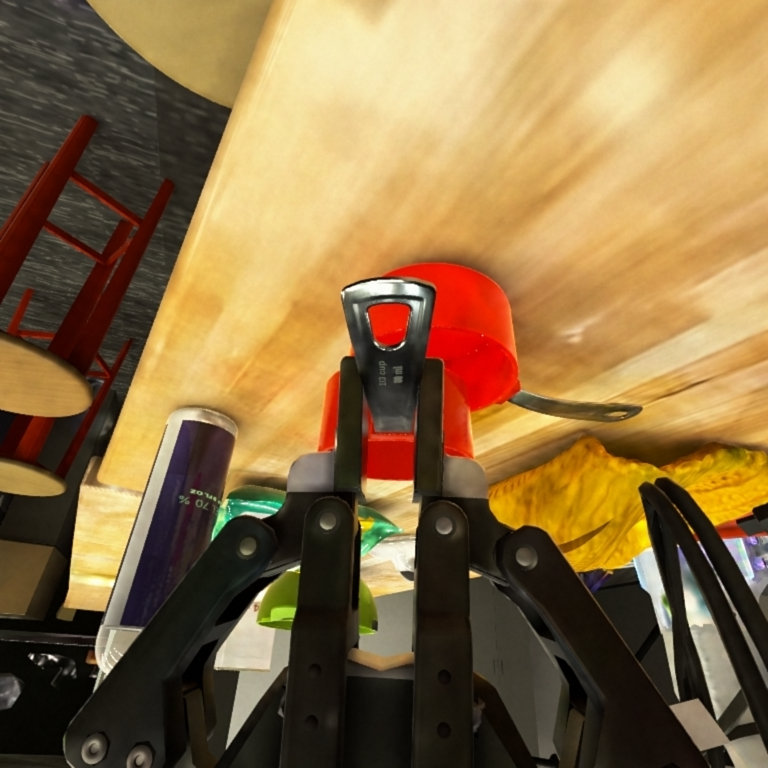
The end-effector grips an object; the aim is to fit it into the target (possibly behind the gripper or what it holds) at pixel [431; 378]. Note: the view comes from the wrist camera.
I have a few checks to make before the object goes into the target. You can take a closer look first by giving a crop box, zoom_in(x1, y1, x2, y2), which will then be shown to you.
zoom_in(180, 260, 540, 620)
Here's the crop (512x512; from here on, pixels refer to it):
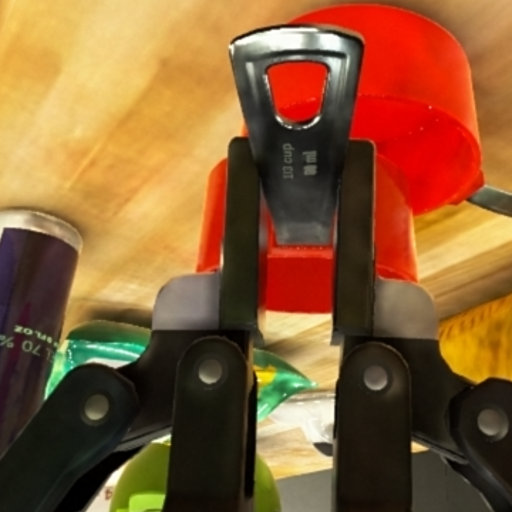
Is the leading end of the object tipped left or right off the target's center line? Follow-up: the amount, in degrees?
left, 1.2°
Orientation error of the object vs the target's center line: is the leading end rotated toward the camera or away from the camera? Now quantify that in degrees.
toward, 6.7°
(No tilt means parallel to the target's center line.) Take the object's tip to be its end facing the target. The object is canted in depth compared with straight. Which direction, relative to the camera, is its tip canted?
Toward the camera
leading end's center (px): (307, 183)
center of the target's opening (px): (357, 168)
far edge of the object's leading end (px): (309, 218)
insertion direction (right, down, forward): [0.06, -0.86, 0.51]
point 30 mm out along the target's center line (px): (356, 259)
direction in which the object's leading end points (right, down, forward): [0.03, -0.91, 0.41]
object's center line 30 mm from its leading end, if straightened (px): (302, 276)
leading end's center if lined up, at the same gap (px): (357, 184)
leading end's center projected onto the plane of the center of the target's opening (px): (308, 167)
